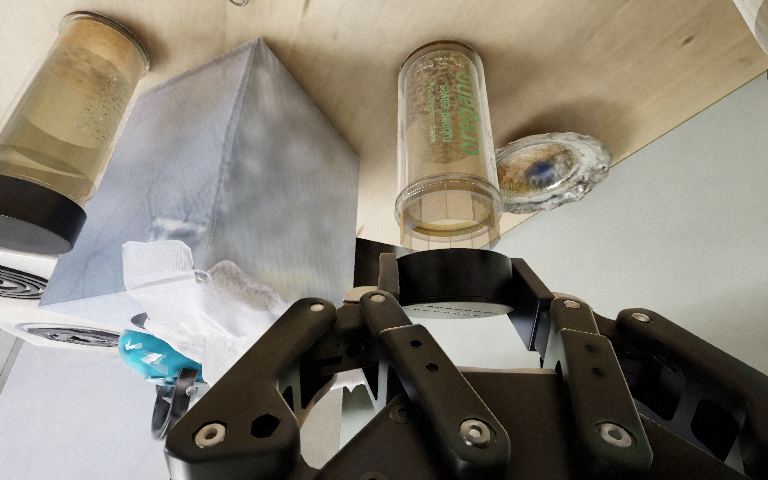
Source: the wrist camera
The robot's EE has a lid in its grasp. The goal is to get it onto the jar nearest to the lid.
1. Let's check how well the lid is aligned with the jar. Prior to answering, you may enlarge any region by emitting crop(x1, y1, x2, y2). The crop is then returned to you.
crop(370, 170, 560, 360)
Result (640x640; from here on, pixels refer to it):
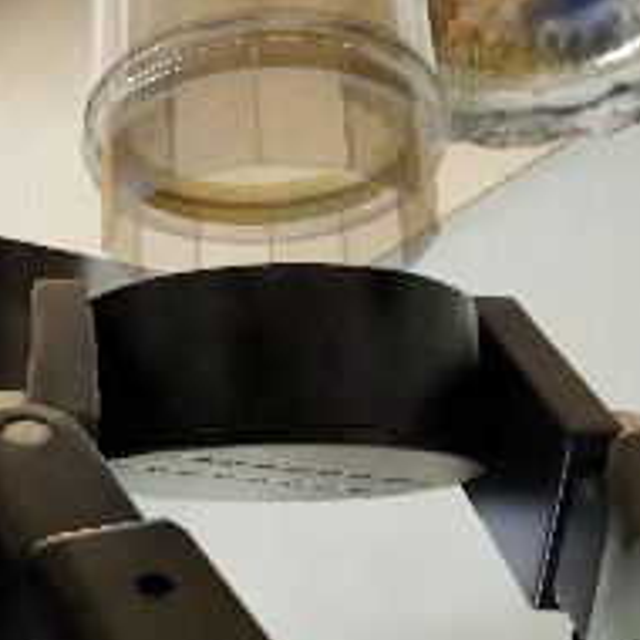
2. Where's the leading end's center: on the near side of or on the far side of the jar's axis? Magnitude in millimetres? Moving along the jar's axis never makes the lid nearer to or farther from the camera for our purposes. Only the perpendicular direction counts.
0 mm
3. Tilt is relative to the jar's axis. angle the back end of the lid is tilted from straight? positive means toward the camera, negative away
-8°
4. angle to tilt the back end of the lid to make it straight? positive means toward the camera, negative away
+8°
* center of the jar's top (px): [267, 241]
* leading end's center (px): [268, 320]
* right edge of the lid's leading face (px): [473, 313]
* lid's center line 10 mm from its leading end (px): [272, 399]
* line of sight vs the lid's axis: 75°
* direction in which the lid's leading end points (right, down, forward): [0.01, -0.95, 0.32]
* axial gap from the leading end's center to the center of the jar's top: 11 mm
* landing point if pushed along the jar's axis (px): [264, 240]
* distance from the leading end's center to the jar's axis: 0 mm
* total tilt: 8°
